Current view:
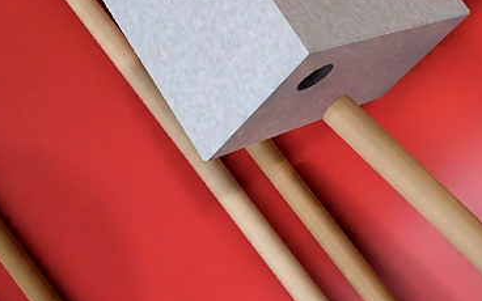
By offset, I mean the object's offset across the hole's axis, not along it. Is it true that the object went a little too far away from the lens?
Yes
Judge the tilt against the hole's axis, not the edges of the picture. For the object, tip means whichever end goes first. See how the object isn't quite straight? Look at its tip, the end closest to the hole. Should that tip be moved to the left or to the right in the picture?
Right
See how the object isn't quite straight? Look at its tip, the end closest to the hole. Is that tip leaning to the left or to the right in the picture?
Left
